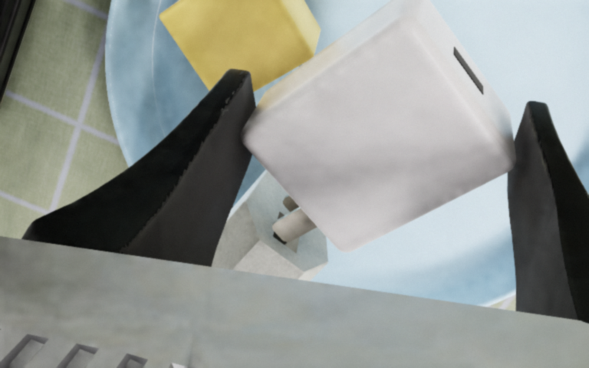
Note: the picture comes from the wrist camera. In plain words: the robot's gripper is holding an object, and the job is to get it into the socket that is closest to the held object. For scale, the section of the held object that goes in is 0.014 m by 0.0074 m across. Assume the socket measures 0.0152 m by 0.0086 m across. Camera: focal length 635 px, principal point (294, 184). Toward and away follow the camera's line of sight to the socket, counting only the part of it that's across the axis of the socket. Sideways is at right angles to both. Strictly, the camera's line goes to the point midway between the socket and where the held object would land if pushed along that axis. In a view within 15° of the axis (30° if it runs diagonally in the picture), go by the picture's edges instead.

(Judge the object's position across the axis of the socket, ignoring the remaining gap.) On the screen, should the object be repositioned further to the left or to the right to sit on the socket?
It should be repositioned further to the right.

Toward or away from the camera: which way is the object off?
Toward the camera

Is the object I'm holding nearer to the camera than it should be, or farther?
It's nearer than it should be.

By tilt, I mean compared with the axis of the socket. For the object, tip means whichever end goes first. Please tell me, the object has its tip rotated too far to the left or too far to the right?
Too far to the left.

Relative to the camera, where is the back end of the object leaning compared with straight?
Toward the camera

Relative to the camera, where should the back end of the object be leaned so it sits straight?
Away from the camera
